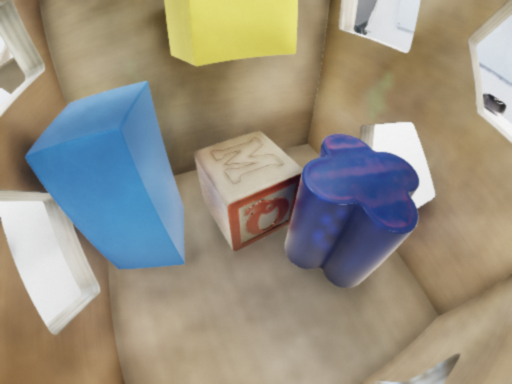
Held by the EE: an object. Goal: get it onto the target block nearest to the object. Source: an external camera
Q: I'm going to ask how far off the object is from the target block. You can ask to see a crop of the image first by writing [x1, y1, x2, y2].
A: [60, 0, 340, 280]
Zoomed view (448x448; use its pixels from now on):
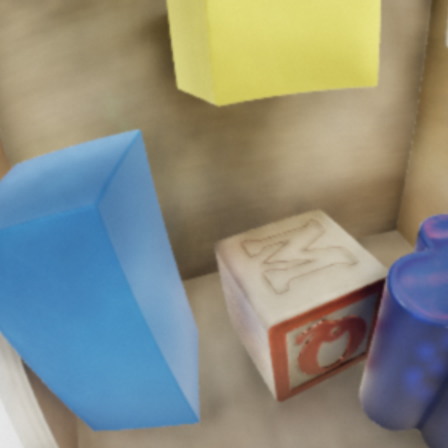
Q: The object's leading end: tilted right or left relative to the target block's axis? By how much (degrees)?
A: Right, 1°
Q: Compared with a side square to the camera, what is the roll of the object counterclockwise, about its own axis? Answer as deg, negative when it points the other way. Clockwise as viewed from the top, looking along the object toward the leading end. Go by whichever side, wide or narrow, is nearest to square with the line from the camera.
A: 24
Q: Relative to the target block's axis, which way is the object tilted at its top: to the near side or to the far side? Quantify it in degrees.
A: Far side, 3°
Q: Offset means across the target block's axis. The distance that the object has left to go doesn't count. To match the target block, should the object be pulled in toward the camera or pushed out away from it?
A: Pulled in
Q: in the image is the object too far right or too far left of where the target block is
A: too far left
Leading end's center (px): (268, 83)
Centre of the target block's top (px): (298, 255)
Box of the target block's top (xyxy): [211, 205, 396, 329]
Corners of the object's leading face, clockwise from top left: (177, 89), (299, 70), (379, 87), (216, 107)
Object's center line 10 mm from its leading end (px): (265, 34)
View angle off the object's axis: 82°
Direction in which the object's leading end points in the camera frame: [0.01, 0.71, 0.70]
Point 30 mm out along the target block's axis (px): (298, 121)
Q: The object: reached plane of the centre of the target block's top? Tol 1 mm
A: No
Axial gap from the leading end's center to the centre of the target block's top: 35 mm
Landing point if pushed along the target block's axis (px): (274, 225)
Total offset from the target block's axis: 13 mm
